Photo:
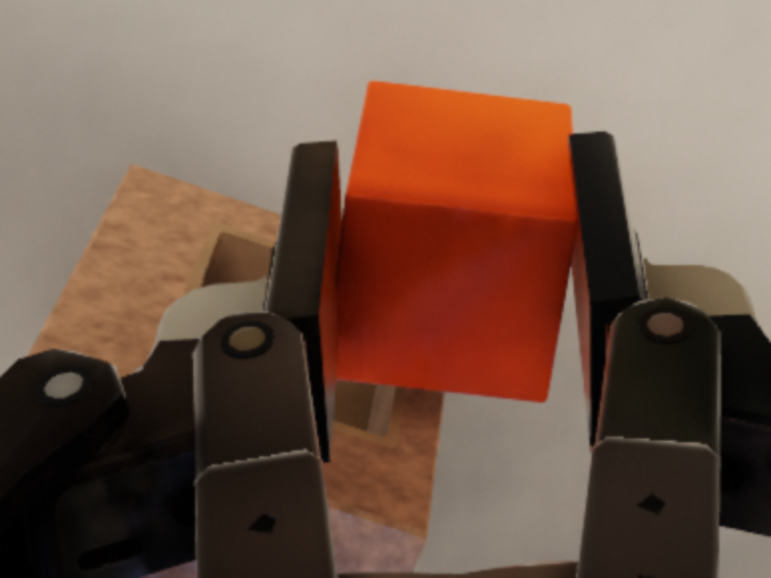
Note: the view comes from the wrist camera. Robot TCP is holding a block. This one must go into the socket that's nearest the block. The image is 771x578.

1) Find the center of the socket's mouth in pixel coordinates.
(298, 327)
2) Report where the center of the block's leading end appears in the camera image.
(441, 321)
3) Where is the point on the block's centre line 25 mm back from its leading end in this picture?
(463, 170)
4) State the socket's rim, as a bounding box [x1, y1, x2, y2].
[166, 230, 412, 438]
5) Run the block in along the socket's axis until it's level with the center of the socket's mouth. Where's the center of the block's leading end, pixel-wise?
(408, 398)
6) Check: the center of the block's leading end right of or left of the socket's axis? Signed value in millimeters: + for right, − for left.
+18.9
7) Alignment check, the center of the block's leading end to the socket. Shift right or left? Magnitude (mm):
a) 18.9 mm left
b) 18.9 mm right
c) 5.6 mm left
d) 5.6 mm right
a
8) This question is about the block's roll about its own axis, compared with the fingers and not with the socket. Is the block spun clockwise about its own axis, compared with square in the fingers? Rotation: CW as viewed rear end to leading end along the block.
Yes
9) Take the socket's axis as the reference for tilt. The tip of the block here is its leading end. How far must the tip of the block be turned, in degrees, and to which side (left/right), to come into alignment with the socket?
12 degrees, left
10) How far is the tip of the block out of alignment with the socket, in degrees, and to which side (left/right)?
12 degrees, right
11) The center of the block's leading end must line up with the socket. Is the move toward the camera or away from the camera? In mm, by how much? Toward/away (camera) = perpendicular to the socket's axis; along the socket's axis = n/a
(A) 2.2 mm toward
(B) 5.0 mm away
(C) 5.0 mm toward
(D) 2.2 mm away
B
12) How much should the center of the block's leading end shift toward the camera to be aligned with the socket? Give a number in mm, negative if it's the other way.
-5.0
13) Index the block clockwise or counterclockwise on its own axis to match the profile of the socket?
Clockwise
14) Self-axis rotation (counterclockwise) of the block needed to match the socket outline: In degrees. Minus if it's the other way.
-2
